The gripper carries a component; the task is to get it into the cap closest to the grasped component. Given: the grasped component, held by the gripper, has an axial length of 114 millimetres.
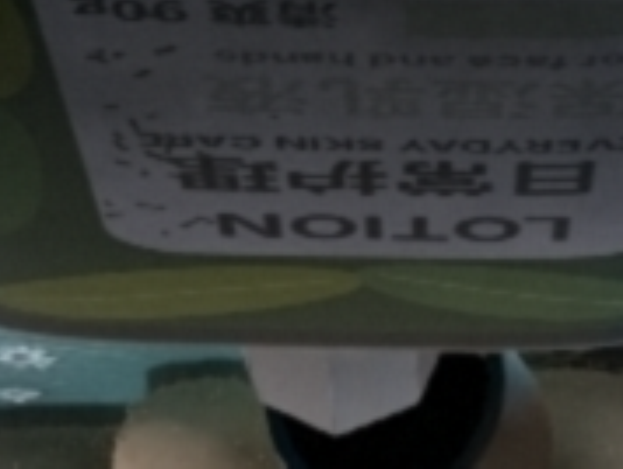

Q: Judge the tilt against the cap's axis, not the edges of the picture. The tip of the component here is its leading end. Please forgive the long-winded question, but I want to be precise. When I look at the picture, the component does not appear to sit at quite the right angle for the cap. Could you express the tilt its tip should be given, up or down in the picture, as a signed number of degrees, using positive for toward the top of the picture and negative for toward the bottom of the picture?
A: +2°

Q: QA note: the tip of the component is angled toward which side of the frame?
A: Left

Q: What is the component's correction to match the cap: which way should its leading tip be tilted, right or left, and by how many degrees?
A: Right, 12 degrees

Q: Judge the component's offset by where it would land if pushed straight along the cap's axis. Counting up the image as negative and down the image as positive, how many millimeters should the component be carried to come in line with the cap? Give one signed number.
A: -2.1 mm
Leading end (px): [342, 320]
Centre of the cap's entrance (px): [383, 384]
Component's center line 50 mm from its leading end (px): [318, 67]
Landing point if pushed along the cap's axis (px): [417, 407]
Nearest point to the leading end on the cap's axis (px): [304, 295]
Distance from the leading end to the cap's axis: 3.7 mm
